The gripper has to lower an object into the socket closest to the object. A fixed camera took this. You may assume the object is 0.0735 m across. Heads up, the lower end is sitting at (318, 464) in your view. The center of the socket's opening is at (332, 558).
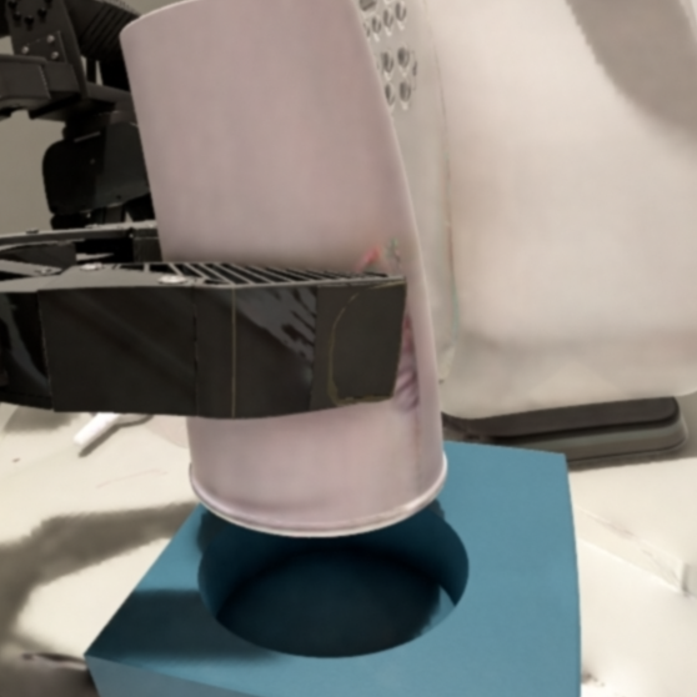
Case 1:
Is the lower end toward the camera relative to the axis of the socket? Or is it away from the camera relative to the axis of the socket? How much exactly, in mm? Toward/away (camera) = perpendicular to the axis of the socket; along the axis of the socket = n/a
20 mm away

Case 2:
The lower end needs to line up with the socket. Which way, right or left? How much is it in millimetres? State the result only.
2 mm right

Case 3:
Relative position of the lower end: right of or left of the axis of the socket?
Left

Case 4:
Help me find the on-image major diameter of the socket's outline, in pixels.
271

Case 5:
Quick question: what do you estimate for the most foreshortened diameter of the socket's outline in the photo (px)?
168

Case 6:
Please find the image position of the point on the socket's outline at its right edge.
(466, 551)

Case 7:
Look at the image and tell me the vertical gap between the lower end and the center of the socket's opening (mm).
19

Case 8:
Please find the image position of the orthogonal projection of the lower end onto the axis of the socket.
(328, 500)

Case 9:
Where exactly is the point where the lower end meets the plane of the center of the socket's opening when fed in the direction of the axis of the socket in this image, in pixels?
(323, 519)
